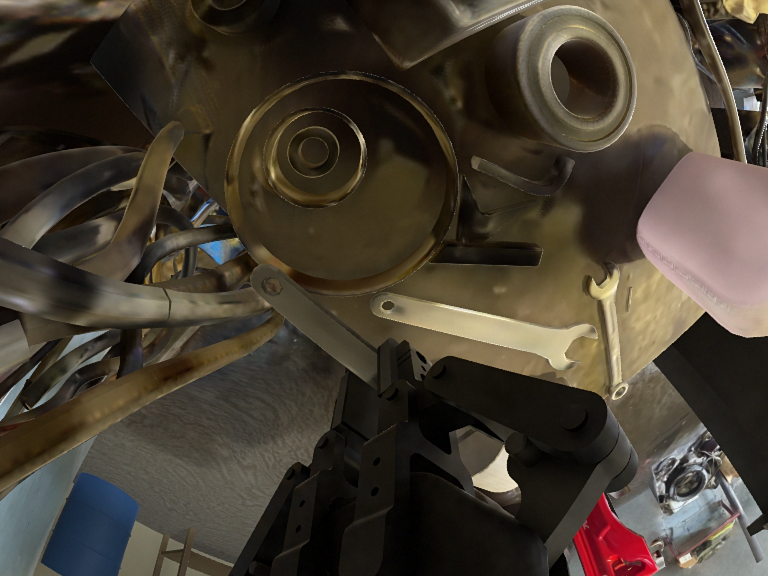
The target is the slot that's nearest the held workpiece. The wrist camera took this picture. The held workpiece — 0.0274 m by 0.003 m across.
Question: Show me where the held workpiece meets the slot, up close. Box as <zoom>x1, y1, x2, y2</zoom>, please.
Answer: <zoom>250, 280, 480, 510</zoom>
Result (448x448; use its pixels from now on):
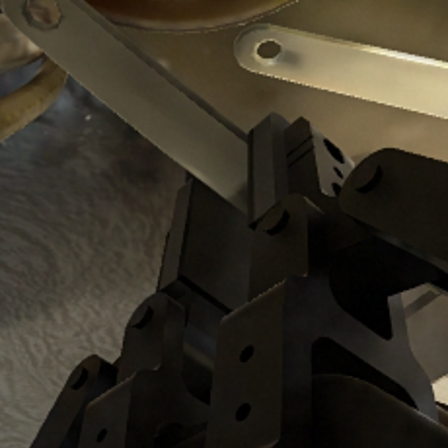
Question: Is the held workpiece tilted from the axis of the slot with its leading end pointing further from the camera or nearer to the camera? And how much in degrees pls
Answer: 0°
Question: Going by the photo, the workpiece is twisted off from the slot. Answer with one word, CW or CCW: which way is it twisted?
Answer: CW
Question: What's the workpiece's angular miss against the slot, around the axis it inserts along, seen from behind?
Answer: 4 degrees clockwise
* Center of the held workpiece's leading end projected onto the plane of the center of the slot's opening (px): (431, 309)
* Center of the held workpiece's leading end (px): (417, 302)
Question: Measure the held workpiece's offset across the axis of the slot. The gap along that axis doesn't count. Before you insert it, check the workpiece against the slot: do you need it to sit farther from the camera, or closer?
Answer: Farther
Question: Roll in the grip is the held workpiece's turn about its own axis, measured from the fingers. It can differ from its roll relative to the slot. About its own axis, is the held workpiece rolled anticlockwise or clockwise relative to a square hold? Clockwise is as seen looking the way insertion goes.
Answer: Clockwise
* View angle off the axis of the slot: 44°
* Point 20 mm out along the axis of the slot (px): (381, 275)
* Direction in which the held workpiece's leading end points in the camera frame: [0.69, 0.64, 0.34]
